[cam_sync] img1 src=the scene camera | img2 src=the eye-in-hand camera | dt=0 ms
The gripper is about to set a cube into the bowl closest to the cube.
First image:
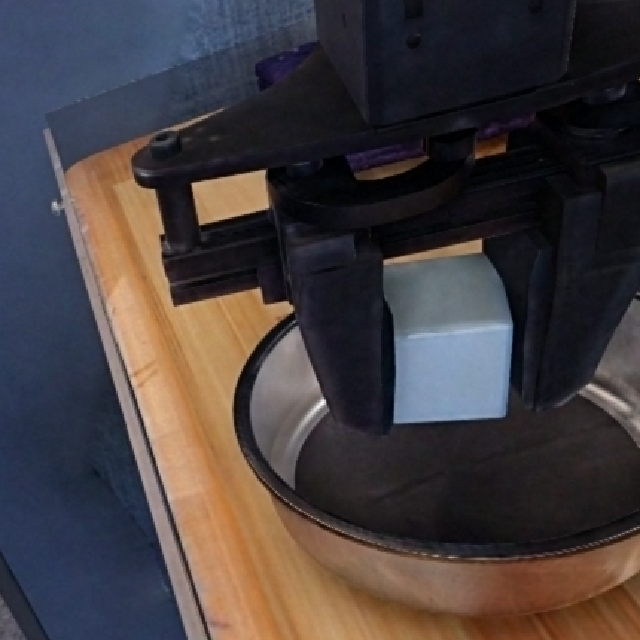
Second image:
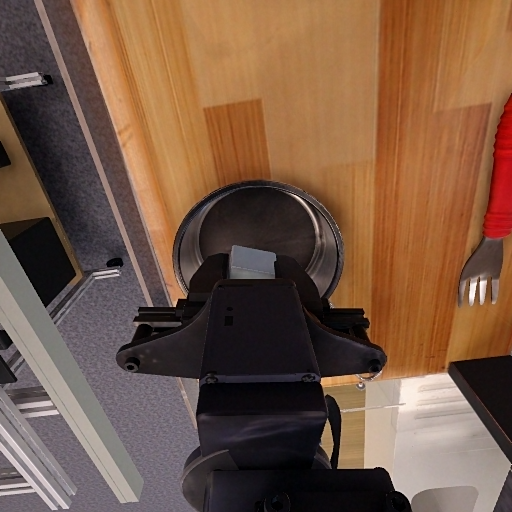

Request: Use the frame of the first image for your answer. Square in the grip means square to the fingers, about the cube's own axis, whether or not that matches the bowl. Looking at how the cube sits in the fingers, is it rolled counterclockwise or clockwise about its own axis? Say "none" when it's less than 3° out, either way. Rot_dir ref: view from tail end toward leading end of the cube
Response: clockwise
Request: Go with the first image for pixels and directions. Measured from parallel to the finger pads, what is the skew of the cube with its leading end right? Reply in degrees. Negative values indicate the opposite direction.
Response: 0
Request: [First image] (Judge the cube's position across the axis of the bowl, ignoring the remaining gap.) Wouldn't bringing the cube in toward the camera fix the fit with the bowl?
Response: No
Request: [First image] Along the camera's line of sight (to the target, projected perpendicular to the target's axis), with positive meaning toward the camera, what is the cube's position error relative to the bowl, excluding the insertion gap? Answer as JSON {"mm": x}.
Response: {"mm": 2.0}
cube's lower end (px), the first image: [434, 382]
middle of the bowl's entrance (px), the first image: [458, 380]
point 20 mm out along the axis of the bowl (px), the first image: [458, 302]
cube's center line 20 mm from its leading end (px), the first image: [435, 305]
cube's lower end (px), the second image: [249, 267]
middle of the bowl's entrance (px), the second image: [258, 265]
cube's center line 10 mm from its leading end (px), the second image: [249, 277]
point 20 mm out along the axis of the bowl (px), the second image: [259, 285]
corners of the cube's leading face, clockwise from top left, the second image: [232, 244], [275, 252], [265, 289], [224, 282]
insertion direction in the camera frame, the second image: [-0.02, -0.46, 0.89]
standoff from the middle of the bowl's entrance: 1.2 mm
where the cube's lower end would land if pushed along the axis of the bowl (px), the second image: [249, 266]
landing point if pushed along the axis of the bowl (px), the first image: [434, 386]
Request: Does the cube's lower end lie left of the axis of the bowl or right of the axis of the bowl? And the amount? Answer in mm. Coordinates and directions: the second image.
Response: left, 4.8 mm
